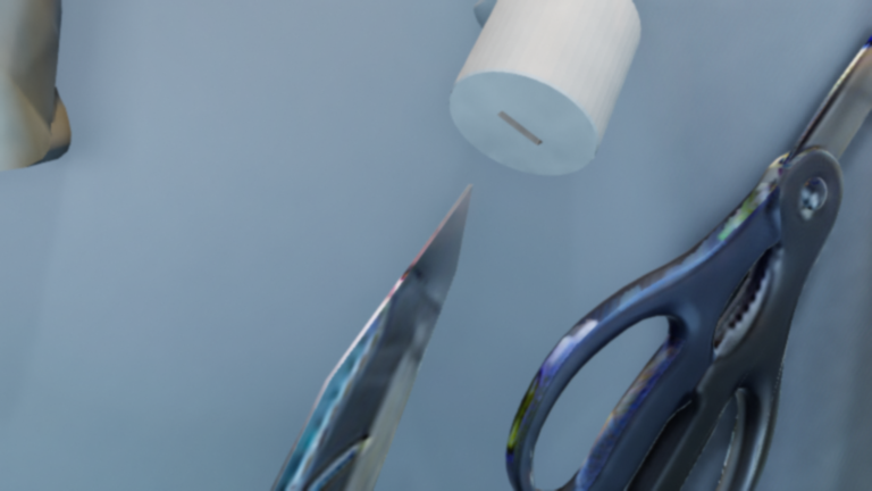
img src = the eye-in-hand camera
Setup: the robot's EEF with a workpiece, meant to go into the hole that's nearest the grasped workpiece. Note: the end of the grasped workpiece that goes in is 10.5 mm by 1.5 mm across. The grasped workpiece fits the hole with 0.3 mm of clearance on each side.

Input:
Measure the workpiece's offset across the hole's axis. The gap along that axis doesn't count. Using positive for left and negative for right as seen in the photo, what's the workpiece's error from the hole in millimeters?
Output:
+4.3 mm
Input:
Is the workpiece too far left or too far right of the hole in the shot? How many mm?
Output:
Left, 4.3 mm
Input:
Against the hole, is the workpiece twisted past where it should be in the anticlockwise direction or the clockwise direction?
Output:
clockwise
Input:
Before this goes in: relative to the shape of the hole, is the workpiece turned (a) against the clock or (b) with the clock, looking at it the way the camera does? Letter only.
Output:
b
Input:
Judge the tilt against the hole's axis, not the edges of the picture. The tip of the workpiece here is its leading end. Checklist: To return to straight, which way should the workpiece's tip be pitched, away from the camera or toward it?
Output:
The tip should be pitched 4.4° away from the camera.
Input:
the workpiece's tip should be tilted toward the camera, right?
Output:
no
